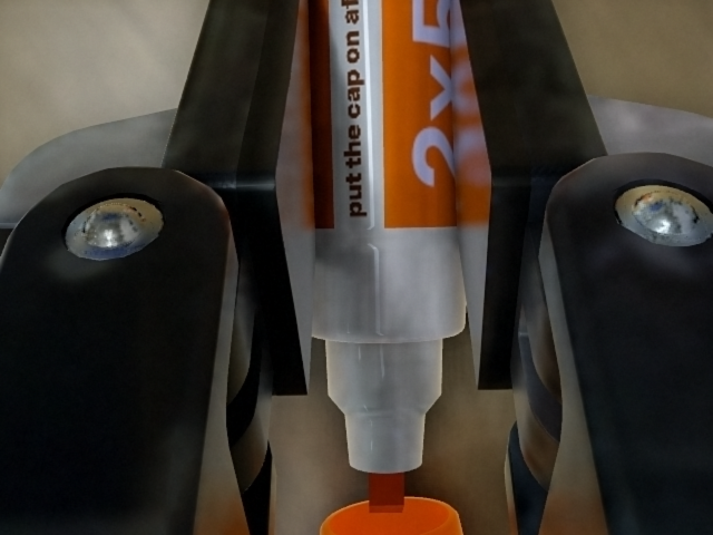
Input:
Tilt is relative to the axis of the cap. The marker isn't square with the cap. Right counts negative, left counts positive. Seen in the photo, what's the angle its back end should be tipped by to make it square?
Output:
5°

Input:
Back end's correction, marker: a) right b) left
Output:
b

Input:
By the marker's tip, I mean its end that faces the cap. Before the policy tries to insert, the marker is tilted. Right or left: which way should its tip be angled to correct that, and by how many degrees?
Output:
Right, 5 degrees

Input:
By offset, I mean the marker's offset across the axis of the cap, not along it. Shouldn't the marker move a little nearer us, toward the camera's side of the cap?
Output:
No

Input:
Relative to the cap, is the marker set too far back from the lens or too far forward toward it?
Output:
Too far forward toward the lens, 5.2 mm.
